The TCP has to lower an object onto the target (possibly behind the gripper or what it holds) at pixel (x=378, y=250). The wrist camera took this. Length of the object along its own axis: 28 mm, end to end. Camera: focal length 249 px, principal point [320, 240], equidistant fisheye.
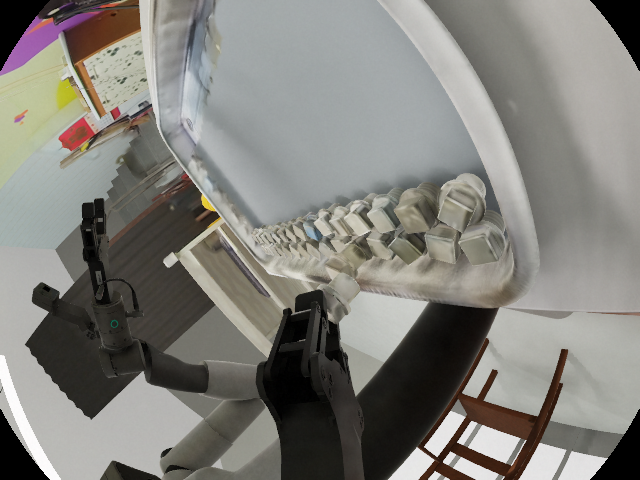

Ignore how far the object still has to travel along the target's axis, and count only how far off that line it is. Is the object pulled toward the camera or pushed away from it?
pushed
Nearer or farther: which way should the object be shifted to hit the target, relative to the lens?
Nearer
